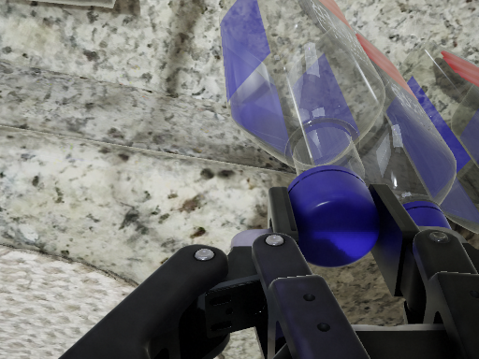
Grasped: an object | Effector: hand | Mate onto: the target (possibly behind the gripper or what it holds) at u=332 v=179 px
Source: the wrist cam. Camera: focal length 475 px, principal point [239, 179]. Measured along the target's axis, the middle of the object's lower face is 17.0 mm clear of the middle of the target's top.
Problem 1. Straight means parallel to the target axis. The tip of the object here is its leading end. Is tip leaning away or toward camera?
away

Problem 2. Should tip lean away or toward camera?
toward

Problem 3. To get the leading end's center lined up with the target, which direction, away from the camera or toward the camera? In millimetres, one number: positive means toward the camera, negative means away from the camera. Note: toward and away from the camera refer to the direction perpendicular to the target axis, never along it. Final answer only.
-6.2

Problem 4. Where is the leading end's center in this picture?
[325, 202]

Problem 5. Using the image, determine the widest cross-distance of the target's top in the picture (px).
67 px

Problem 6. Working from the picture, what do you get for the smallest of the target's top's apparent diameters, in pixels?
48 px

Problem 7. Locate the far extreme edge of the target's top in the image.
[338, 201]

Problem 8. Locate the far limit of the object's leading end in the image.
[336, 235]

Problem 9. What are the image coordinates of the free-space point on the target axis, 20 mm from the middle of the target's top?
[344, 216]

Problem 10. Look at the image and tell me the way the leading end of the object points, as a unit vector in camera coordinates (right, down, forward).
[-0.01, -0.50, 0.87]

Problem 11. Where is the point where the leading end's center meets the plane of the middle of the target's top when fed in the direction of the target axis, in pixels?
[316, 172]

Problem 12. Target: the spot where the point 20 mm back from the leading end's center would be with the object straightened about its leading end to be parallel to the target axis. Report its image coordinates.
[338, 244]
